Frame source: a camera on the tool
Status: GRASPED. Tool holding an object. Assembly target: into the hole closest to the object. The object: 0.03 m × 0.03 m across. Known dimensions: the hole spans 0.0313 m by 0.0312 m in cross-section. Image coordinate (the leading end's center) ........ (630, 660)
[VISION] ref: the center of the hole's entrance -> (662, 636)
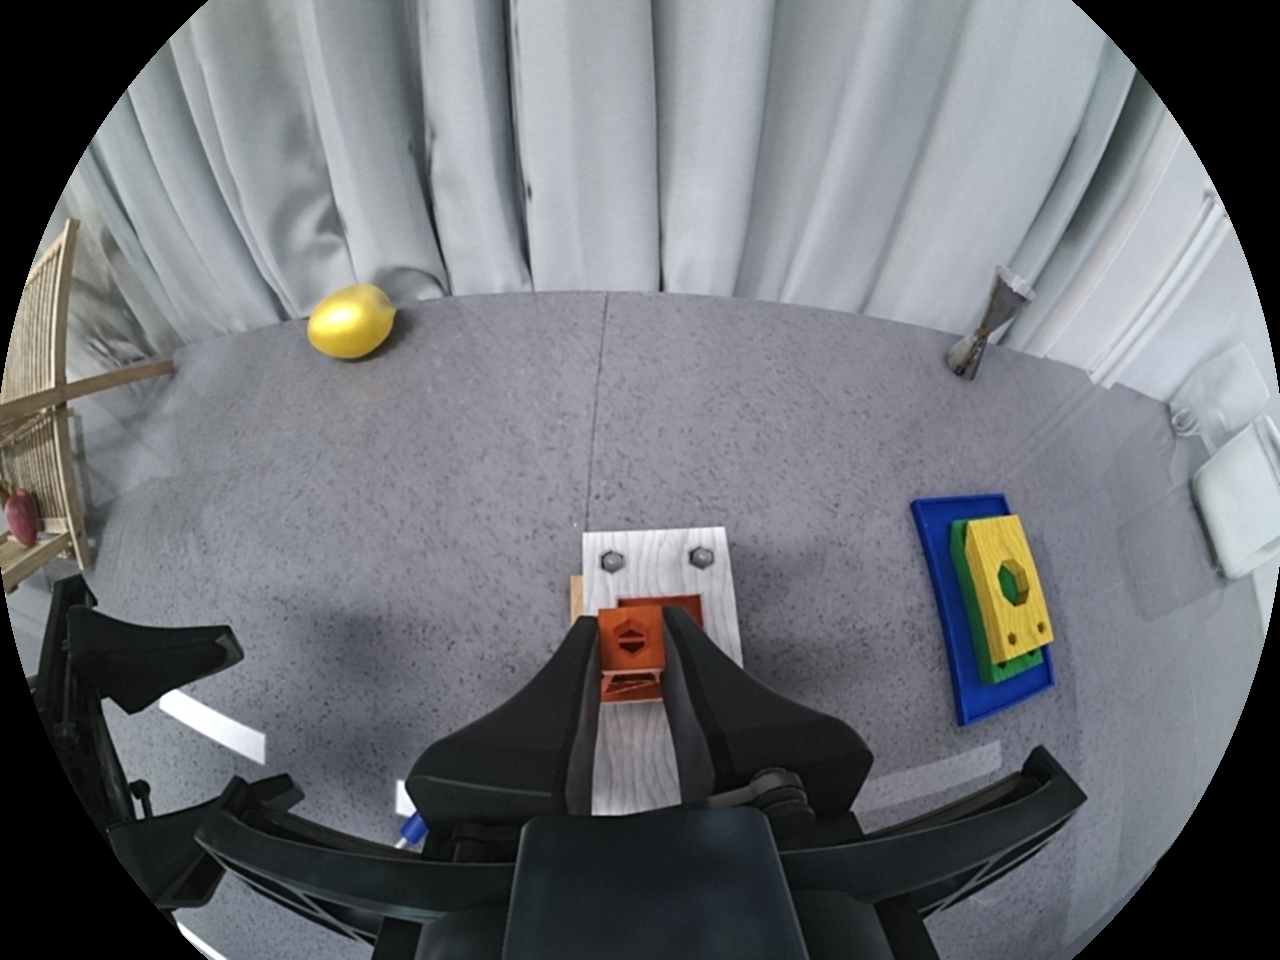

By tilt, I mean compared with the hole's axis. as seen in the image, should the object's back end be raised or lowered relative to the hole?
it should be lowered.

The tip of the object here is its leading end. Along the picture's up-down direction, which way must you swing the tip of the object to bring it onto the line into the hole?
Upward

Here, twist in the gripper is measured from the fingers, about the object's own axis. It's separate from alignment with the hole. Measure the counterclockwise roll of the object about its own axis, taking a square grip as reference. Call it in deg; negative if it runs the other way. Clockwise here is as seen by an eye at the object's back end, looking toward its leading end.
1

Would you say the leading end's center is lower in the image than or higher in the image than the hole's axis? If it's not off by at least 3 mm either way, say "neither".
lower

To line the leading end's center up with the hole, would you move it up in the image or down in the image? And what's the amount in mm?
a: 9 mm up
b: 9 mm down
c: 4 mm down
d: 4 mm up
a

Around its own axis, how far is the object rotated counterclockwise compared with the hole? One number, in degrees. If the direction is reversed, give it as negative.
1

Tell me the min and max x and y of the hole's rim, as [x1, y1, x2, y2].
[616, 591, 710, 683]

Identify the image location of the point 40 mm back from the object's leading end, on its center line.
(631, 638)

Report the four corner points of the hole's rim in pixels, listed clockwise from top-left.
(616, 596), (702, 591), (710, 676), (619, 683)

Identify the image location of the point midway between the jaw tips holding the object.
(631, 633)

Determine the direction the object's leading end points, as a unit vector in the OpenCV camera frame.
[-0.02, 0.52, 0.85]

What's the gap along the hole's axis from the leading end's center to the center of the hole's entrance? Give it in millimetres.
Hard to tell when looking along the axis: roughly 0 to 15 mm. A side view would help.

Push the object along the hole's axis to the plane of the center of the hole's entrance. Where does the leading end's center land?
(630, 660)

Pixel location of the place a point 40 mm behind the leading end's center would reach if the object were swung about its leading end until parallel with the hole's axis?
(632, 643)
